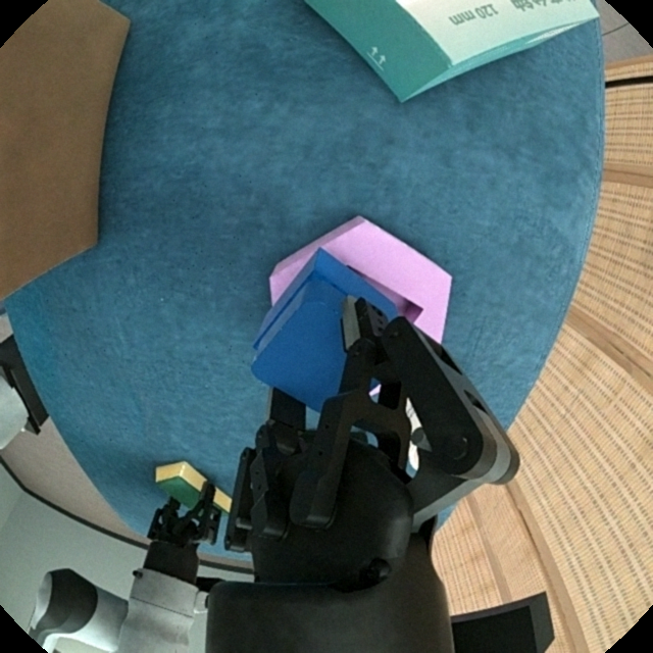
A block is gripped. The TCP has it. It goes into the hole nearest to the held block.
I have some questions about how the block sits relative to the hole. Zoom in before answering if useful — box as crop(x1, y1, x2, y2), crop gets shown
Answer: crop(180, 110, 500, 430)
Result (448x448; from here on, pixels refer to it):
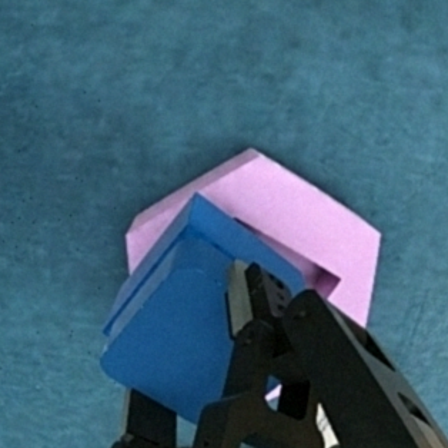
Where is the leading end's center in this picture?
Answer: [209, 280]
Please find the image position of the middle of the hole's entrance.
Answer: [256, 301]
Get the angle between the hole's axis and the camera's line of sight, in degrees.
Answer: 28
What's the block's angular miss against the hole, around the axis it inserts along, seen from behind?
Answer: 8 degrees clockwise
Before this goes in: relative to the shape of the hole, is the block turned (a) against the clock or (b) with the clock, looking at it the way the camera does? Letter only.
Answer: b
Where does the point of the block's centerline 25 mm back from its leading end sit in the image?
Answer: [206, 308]
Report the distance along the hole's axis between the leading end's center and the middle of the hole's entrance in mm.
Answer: 16 mm
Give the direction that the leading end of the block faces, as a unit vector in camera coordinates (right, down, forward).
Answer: [0.06, -0.55, 0.83]
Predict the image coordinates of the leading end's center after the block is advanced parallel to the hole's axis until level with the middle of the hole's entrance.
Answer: [208, 268]
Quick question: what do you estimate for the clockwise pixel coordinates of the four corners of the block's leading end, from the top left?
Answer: [196, 190], [302, 272], [219, 352], [120, 288]
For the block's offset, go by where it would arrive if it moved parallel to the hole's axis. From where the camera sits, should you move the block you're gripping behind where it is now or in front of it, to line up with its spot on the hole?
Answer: Behind
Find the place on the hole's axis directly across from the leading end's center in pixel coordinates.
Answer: [259, 315]
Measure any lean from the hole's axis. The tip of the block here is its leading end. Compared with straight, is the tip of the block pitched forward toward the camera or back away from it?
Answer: The tip is pitched forward toward the camera.
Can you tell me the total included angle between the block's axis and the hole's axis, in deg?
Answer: 7
